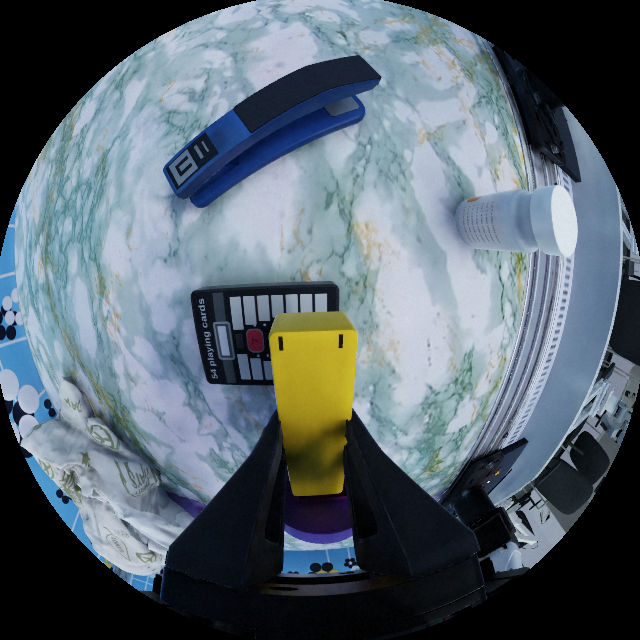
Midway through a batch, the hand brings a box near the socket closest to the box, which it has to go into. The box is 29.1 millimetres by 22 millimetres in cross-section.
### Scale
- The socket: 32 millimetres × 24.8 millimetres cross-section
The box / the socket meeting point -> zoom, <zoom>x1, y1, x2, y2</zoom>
<zoom>210, 300, 430, 520</zoom>
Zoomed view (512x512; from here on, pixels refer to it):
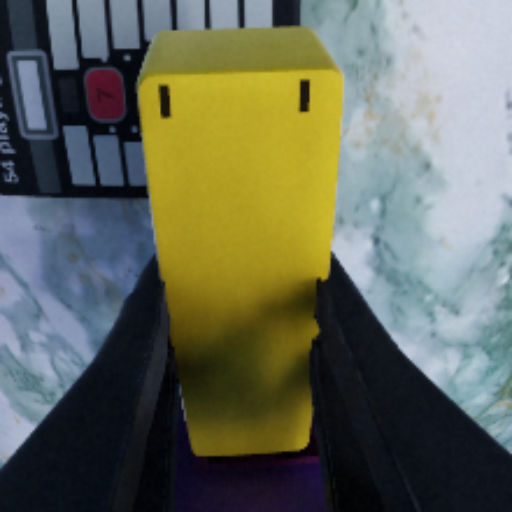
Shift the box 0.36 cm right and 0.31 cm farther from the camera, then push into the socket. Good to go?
Yes. It's already straight, so go ahead.
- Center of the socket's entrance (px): [261, 423]
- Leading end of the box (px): [247, 422]
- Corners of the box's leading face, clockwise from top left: [193, 392], [296, 386], [308, 451], [193, 458]
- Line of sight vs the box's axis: 31 degrees
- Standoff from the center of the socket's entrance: 0.61 cm
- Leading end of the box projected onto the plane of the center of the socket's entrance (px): [248, 433]
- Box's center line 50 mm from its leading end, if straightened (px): [242, 296]
